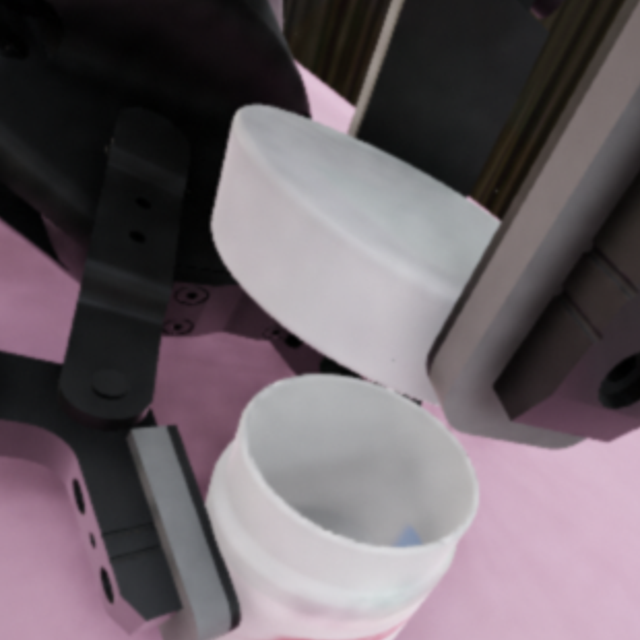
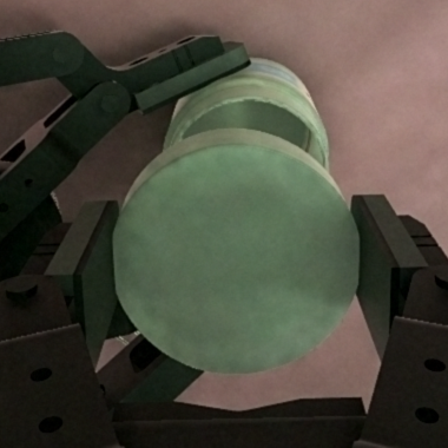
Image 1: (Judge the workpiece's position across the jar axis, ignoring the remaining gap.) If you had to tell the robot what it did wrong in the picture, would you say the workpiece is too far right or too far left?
I'd say it's too far left.
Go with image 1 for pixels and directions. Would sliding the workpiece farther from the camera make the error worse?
Yes
